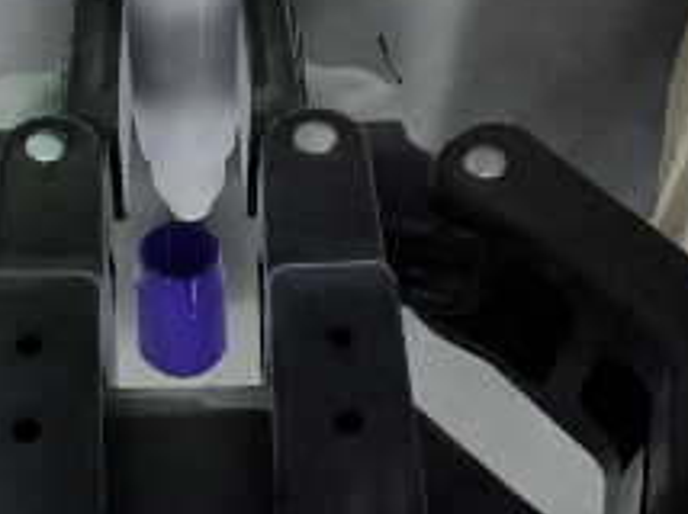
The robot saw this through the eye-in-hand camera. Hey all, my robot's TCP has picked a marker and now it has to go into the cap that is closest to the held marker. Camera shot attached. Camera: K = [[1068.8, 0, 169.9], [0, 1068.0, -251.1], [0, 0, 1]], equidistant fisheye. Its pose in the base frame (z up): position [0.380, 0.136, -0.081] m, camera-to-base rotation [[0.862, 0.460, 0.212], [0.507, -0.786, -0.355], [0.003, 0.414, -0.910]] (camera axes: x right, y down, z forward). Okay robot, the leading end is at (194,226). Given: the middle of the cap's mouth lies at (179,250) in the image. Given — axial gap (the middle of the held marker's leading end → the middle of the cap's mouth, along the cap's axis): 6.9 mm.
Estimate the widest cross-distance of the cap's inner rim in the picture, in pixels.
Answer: 70 px
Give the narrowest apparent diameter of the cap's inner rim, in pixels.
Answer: 53 px
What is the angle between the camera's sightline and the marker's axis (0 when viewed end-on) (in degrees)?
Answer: 38°
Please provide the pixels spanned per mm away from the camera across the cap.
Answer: 4.2
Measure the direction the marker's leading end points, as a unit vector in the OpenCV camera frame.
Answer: [0.05, 0.90, 0.44]
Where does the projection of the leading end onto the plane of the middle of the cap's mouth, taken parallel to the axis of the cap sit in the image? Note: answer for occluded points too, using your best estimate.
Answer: (194,250)
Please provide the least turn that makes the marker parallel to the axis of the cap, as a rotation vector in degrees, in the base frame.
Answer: [-1, -1, -1]
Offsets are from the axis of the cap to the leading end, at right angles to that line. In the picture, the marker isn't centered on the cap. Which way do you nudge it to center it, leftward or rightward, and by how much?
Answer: Leftward, 2.8 mm
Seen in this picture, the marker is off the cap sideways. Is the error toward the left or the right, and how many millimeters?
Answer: Toward the right, 2.8 mm
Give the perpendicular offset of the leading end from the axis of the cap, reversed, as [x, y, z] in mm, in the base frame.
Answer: [-2.4, -1.5, -0.1]
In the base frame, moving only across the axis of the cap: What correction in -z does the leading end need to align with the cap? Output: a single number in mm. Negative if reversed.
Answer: 0.1
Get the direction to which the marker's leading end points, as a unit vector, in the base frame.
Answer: [0.54, -0.84, -0.03]
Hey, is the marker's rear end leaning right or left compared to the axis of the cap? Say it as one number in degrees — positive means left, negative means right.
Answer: 1
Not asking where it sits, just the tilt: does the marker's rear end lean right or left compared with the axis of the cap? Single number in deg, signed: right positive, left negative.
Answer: -1
